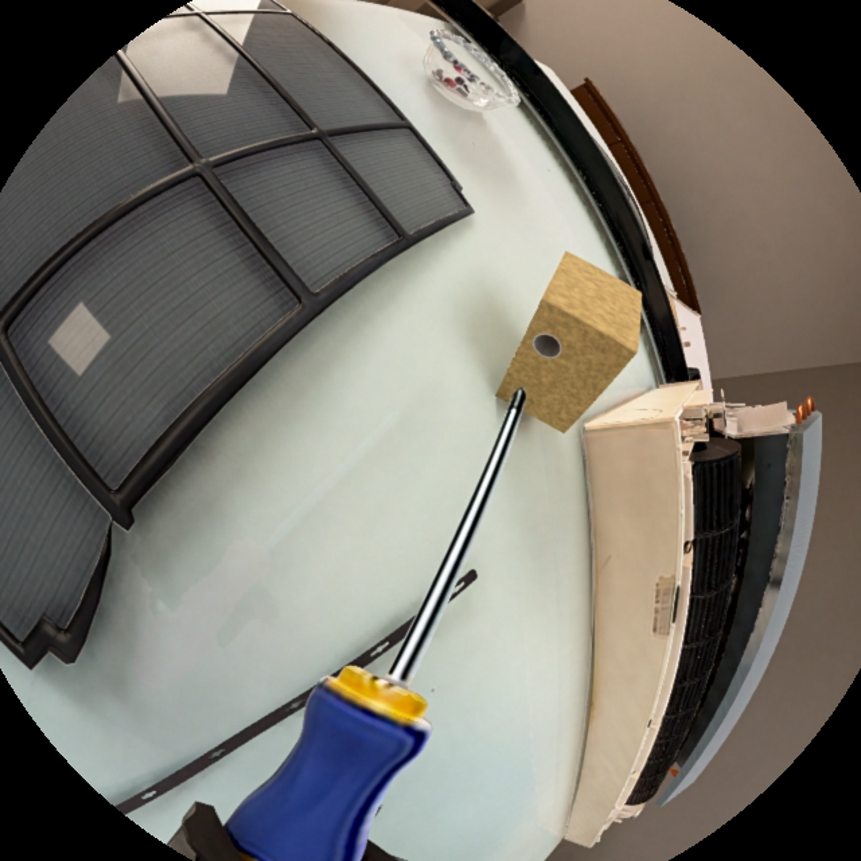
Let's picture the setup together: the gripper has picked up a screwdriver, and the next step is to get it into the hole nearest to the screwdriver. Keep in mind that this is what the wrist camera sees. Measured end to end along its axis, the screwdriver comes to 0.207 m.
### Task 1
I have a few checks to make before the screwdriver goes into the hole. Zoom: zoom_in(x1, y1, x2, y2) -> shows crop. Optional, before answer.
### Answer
zoom_in(470, 320, 610, 460)
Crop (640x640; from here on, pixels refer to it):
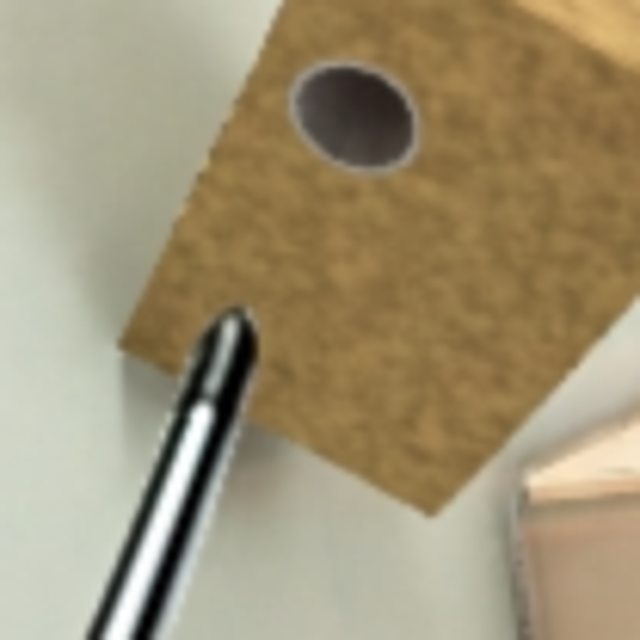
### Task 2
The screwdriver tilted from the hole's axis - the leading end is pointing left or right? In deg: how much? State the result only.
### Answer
Left, 3.2°
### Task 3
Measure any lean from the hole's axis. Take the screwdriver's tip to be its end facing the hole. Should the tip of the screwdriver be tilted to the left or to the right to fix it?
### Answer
The tip should be tilted to the right.
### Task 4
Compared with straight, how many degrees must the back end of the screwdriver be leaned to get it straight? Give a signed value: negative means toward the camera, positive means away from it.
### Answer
+12.1°
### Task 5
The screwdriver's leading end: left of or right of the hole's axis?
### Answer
Left
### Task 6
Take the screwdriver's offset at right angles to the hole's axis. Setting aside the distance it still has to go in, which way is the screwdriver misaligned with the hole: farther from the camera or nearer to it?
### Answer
Farther
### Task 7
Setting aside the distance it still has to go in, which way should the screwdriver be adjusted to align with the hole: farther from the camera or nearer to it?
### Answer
Nearer
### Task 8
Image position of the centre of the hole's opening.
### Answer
(356, 118)
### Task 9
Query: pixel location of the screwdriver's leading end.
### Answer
(240, 312)
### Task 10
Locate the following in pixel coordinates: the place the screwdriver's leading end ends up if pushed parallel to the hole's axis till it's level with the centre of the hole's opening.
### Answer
(324, 127)
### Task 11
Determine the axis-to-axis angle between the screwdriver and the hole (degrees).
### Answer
12.5°
